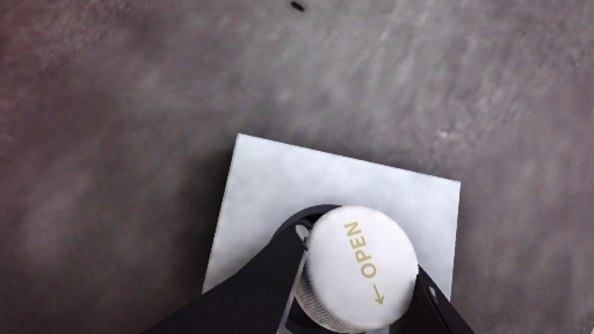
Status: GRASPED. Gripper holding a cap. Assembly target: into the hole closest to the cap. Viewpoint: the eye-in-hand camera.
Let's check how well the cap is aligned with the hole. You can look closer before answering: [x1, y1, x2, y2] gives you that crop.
[220, 124, 430, 334]
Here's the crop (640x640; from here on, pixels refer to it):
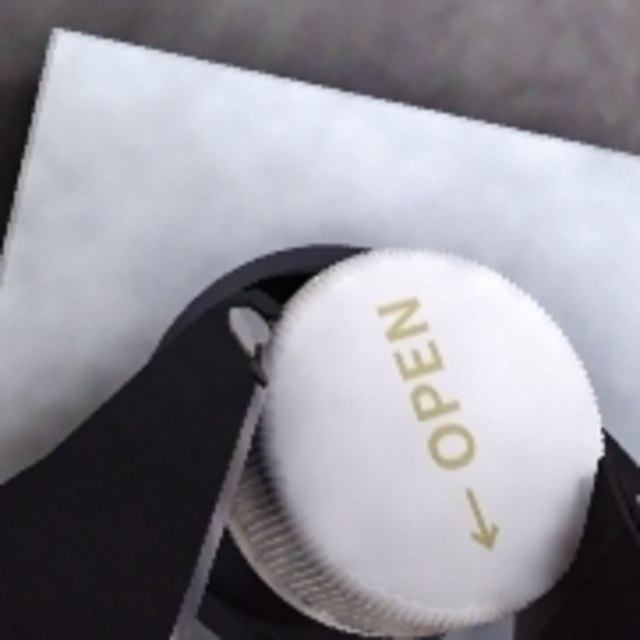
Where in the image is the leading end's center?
(373, 456)
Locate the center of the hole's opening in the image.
(334, 451)
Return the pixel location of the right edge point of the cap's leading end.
(526, 456)
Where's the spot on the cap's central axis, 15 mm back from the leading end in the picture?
(437, 422)
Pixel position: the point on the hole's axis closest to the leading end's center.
(348, 454)
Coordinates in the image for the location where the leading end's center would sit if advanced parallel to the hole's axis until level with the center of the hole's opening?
(358, 452)
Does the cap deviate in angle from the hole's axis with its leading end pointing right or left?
left
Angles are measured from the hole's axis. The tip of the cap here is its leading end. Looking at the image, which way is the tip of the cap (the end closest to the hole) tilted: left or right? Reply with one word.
left
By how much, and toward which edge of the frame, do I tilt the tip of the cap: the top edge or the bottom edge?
13° toward the top edge
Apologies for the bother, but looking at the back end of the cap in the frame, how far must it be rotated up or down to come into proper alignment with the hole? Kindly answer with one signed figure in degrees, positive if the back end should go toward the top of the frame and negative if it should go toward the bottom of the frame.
-13°
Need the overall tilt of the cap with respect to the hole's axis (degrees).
14°
